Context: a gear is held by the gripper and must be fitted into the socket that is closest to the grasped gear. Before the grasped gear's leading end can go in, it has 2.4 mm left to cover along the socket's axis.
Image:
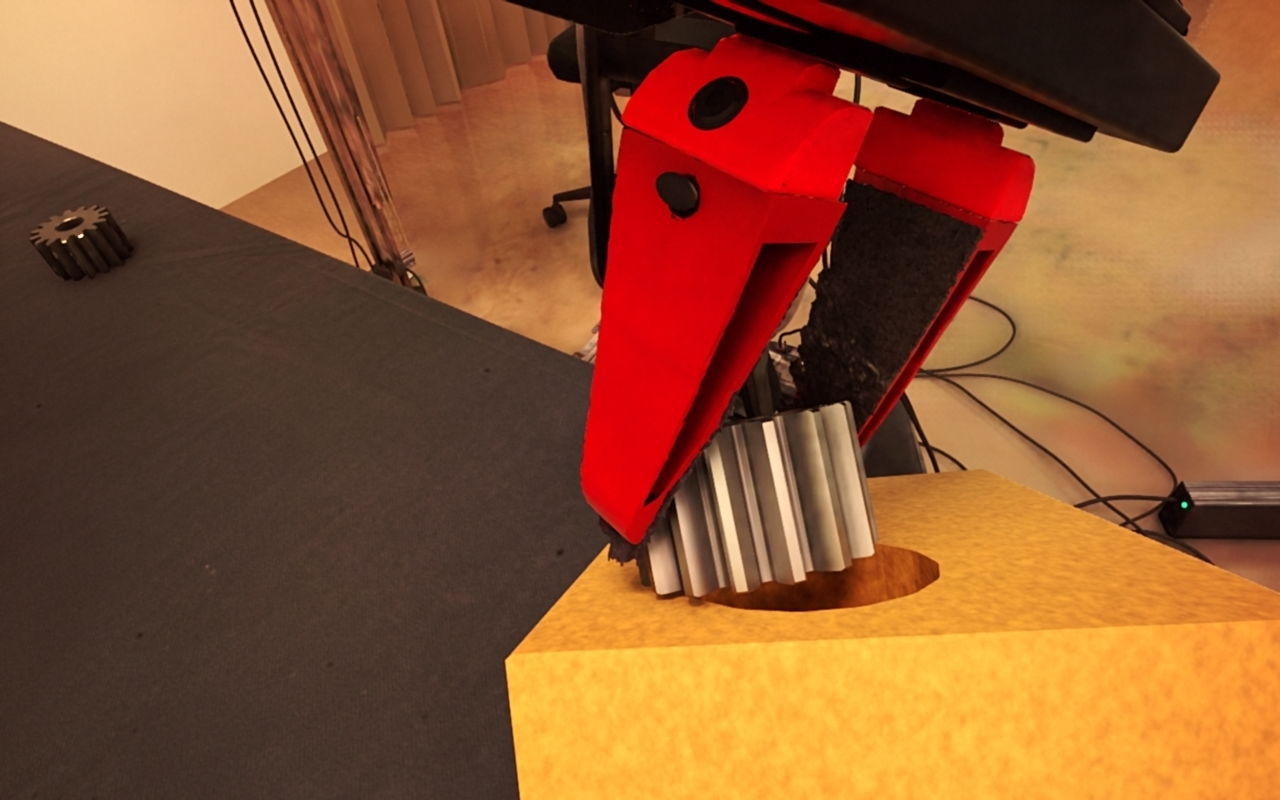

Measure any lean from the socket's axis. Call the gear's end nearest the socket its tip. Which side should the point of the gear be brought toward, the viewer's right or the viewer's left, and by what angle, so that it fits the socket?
The viewer's left, 5.7°
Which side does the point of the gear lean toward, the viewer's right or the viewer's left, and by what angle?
The viewer's right, 5.7°
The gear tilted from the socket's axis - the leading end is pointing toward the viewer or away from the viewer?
Toward
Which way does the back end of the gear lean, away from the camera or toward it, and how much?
Away from the camera, 2.1 degrees.
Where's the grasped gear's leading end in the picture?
(758, 561)
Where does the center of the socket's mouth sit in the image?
(805, 570)
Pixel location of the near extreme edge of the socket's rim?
(814, 611)
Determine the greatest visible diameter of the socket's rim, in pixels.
260
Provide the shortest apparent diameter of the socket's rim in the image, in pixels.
70
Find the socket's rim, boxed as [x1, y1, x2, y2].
[680, 541, 939, 611]
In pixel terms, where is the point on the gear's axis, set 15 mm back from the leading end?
(741, 479)
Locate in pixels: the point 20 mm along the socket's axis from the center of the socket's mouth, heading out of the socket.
(794, 459)
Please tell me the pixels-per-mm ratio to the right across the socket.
5.7
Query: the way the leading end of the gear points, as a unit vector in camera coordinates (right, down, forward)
[0.20, 0.98, -0.04]
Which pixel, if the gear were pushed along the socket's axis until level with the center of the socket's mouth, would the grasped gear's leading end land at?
(759, 574)
